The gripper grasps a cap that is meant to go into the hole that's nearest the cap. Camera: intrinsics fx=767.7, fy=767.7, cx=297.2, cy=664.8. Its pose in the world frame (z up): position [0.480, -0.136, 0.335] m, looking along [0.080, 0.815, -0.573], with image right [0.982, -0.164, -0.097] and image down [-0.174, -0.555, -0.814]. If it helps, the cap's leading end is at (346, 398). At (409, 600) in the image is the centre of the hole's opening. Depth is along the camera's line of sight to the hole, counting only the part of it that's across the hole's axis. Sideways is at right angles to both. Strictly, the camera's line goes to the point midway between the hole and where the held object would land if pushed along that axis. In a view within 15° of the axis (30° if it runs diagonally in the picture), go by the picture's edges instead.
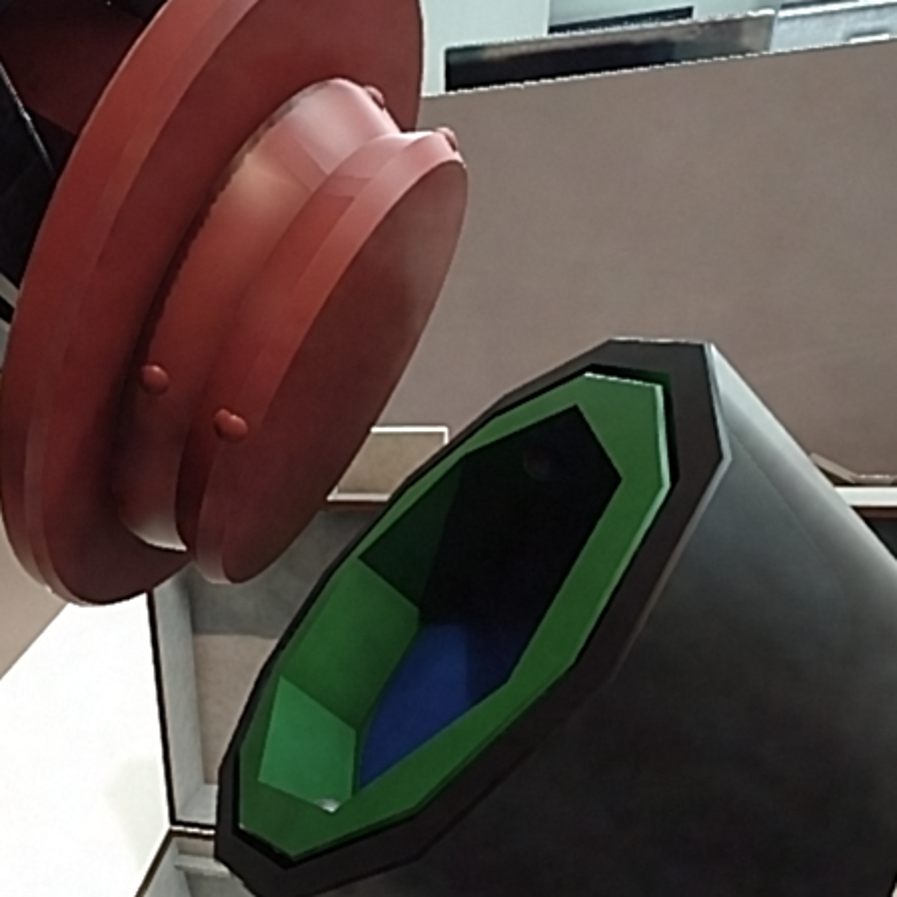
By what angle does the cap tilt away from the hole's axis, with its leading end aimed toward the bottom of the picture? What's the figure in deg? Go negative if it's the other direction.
-9
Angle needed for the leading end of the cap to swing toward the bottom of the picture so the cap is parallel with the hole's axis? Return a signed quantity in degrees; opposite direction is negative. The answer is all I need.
+9
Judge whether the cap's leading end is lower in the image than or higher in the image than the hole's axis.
Higher
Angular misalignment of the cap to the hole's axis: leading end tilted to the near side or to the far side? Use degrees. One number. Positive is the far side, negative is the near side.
-22
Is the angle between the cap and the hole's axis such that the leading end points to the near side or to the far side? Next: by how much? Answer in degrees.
22° to the near side
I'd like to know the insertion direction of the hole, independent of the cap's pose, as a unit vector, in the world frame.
[0.67, -0.19, -0.71]
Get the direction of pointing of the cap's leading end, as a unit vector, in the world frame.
[0.72, -0.52, -0.46]
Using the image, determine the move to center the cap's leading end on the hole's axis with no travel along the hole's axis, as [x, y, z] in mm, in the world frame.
[-7.5, -4.8, -5.8]
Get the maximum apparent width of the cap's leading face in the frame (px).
509
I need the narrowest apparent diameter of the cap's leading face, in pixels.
111
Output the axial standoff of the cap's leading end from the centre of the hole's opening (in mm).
16.0
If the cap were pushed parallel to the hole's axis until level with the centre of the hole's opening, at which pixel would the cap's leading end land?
(470, 511)
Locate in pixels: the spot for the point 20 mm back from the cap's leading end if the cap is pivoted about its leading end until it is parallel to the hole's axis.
(164, 232)
